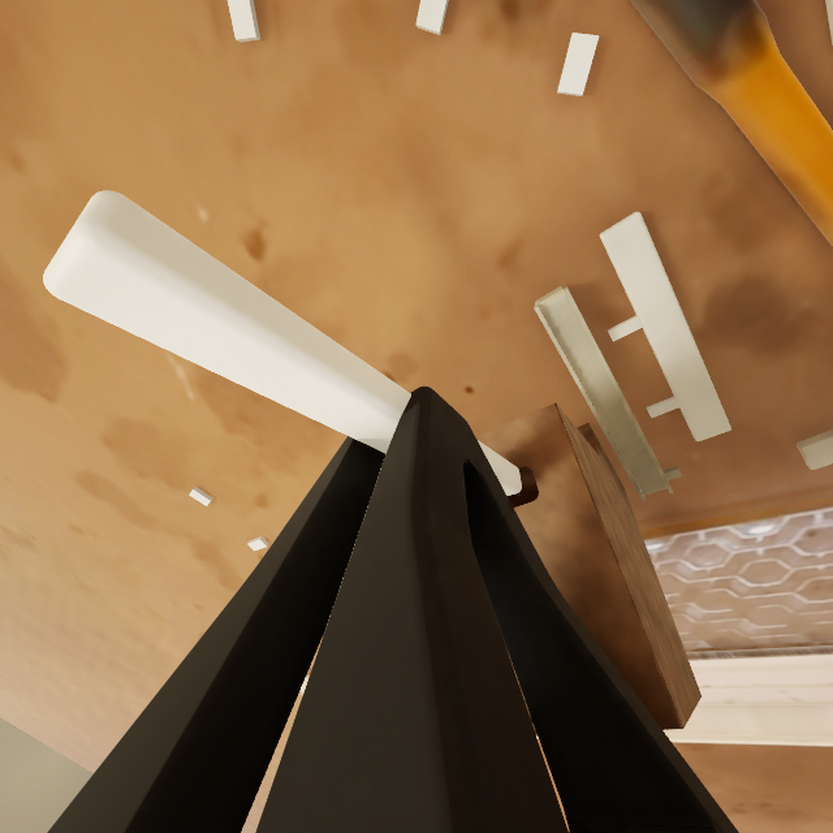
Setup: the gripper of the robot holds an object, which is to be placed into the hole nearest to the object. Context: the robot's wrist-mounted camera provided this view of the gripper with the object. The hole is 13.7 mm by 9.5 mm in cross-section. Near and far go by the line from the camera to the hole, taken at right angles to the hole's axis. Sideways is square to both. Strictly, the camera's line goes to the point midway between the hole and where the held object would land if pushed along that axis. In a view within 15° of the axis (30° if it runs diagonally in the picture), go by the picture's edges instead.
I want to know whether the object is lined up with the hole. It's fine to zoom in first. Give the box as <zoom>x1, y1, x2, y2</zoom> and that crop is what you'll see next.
<zoom>430, 410, 570, 550</zoom>
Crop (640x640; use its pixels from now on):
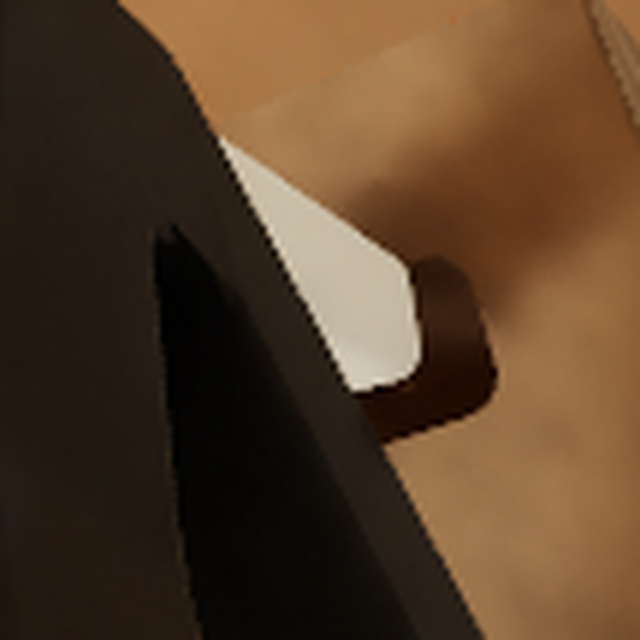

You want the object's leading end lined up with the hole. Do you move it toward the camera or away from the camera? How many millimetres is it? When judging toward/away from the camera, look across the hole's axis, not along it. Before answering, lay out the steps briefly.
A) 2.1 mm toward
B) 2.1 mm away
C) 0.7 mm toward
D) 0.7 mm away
Leading end at [329, 340], hole at [370, 362]
Gap along the axis ≈ 1.4 mm
Pushed straight in, it lands at [340, 347]
Its miss has a component of 34.2 px away from the camera
Scale that way ≈ 15.98 px/mm
Offset = 34.2 / 15.98 = 2.1 mm
Answer: A

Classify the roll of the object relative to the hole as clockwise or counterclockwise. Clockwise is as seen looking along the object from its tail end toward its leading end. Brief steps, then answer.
Across its leading end, its midline runs from [321, 280] to [339, 402]
Matched to the hole, that would run from [314, 282] to [345, 401]
So it's rolled about 6° clockwise
Answer: clockwise

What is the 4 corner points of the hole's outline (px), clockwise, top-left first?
[247, 326], [458, 245], [508, 403], [282, 479]

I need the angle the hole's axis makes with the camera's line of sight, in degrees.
28°

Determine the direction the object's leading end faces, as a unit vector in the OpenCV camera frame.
[0.59, 0.38, 0.71]
